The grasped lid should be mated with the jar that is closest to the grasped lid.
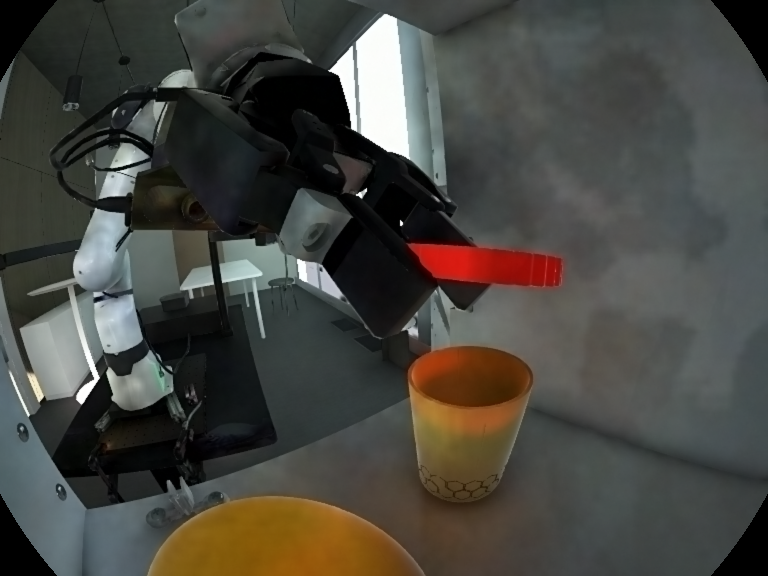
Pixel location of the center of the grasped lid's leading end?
(477, 276)

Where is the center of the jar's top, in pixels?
(471, 371)

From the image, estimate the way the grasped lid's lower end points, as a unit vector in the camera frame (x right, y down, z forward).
[-0.06, 0.99, 0.12]

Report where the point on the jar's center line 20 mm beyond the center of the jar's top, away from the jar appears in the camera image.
(473, 318)

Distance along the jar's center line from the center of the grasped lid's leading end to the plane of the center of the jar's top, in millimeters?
35.3 mm

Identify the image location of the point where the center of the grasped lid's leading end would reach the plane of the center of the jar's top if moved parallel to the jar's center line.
(473, 379)

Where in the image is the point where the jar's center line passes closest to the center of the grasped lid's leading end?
(474, 272)

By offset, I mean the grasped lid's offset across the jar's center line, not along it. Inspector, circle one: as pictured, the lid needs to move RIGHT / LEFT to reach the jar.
Left

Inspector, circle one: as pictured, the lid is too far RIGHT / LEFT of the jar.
Right

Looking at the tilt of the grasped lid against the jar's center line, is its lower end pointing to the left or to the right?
Left

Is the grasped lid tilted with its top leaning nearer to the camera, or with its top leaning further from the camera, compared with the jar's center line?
Further

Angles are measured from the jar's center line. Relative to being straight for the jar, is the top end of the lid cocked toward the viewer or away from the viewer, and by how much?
Away from the viewer, 8°

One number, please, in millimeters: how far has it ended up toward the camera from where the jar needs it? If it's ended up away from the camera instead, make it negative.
+5.3 mm

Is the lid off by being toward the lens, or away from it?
Toward the lens, 5.3 mm.
